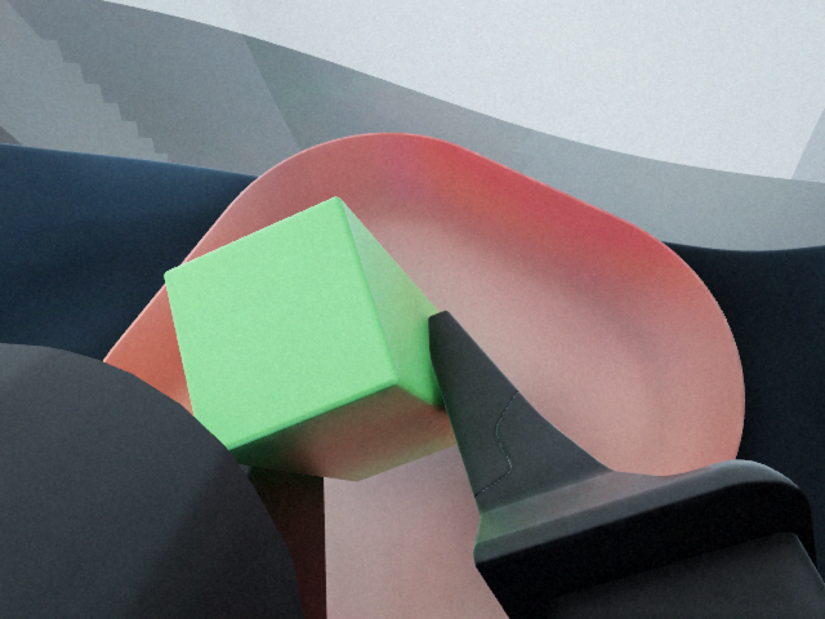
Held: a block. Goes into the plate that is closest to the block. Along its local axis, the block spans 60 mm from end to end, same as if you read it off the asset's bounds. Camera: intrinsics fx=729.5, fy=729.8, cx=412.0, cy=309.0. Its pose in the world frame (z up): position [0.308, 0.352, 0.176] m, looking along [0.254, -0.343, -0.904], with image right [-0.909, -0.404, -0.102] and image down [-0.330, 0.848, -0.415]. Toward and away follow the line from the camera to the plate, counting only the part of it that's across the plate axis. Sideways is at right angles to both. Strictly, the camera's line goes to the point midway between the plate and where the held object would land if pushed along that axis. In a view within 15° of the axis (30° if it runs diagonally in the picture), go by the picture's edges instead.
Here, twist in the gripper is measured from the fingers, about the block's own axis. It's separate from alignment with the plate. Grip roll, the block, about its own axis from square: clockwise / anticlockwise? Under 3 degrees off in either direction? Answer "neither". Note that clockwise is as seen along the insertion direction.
neither
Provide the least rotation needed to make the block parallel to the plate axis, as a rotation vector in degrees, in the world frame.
[11, -6, 0]
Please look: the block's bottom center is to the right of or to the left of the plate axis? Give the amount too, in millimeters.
1.0 mm right
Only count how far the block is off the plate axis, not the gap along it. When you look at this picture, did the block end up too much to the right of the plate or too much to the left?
right
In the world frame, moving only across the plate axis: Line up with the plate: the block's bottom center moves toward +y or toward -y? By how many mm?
0.3 mm +y
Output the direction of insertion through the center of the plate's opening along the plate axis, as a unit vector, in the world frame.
[0.00, 0.00, -1.00]
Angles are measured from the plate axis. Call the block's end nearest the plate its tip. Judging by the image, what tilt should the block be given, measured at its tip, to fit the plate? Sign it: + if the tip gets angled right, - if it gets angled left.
-12°
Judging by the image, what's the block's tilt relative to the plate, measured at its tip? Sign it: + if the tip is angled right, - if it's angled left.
12°
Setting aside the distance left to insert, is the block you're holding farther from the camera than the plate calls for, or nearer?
Nearer
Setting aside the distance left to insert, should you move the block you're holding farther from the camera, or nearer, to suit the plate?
Farther
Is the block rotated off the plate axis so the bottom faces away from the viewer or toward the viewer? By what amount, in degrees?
4 degrees away
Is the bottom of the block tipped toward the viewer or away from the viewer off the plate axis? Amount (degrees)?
4 degrees away
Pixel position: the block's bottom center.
[397, 394]
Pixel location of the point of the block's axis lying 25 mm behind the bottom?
[357, 372]
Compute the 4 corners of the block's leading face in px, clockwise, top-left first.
[319, 357], [438, 309], [483, 435], [355, 483]
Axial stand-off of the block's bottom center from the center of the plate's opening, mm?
7.5 mm
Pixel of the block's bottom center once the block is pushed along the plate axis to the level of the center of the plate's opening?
[401, 405]
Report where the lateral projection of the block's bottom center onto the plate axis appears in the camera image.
[391, 393]
